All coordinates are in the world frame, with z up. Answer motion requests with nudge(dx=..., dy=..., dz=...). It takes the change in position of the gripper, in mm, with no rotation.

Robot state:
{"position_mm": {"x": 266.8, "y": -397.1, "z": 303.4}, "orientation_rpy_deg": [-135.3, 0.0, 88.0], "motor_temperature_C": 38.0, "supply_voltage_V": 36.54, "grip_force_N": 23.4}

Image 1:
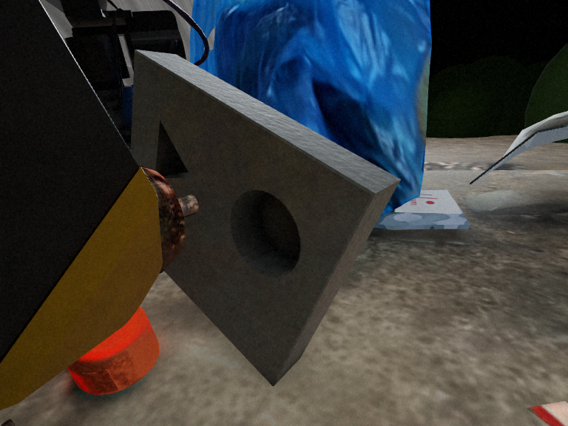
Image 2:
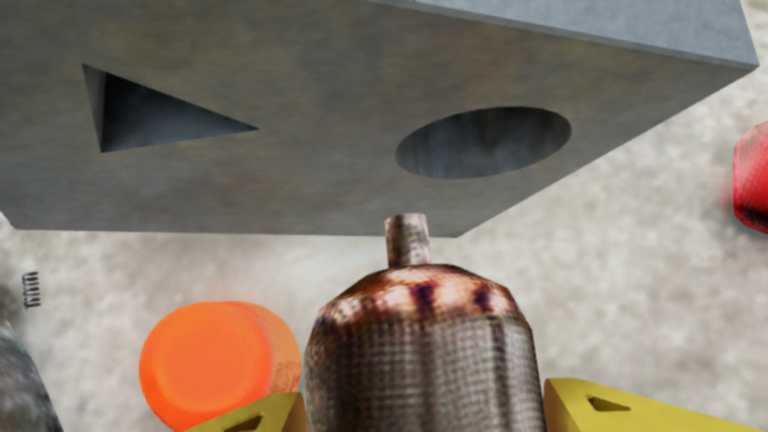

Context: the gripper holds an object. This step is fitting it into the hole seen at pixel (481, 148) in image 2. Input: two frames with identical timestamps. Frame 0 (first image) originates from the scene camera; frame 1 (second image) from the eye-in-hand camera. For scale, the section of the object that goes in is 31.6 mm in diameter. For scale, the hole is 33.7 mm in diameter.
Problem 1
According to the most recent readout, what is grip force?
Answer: 23.4 N
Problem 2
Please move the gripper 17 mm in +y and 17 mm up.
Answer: nudge(dx=0.0, dy=17.0, dz=17.0)
